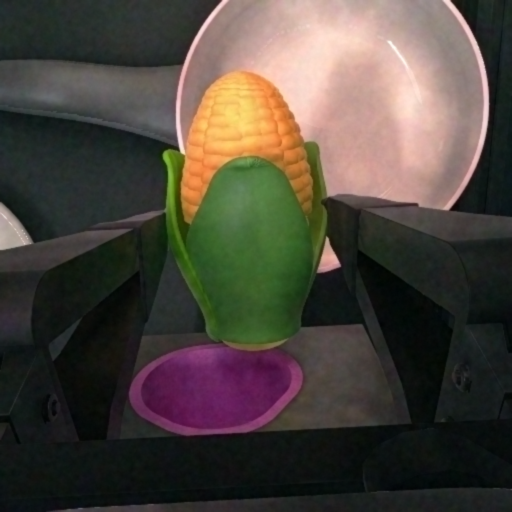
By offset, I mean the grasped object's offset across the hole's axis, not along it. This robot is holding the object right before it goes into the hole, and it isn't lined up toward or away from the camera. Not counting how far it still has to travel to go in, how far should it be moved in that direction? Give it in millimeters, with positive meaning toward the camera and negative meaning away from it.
+6 mm

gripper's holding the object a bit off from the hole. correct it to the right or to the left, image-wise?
to the left

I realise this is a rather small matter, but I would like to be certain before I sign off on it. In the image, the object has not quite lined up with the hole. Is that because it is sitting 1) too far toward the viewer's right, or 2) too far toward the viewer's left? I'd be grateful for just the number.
1
